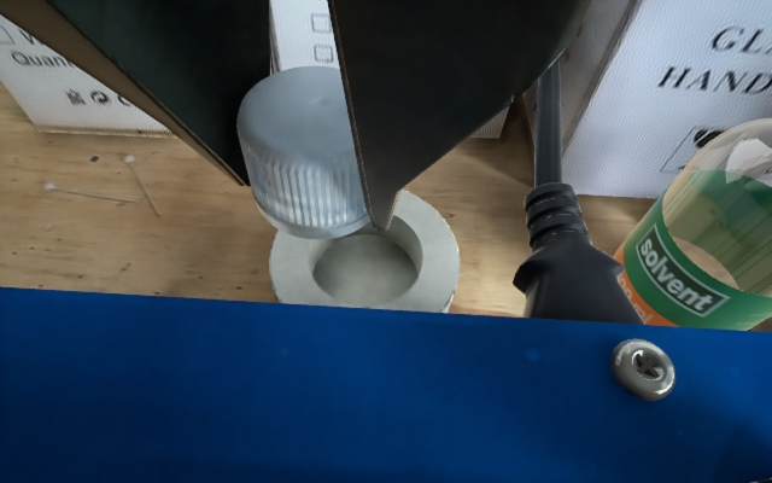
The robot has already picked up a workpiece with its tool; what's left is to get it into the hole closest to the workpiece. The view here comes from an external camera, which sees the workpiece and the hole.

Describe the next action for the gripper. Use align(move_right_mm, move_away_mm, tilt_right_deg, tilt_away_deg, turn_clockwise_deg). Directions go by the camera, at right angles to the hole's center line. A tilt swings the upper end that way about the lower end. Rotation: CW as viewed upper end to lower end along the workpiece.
align(10.9, -2.1, -1, -1, 0)
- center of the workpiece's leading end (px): (320, 186)
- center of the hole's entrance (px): (365, 253)
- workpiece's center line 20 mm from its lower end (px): (315, 122)
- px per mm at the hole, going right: 3.4
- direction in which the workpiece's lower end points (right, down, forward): [-0.05, 0.57, 0.82]
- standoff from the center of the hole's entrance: 28.7 mm
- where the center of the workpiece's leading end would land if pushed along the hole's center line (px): (328, 250)
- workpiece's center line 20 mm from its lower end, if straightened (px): (313, 123)
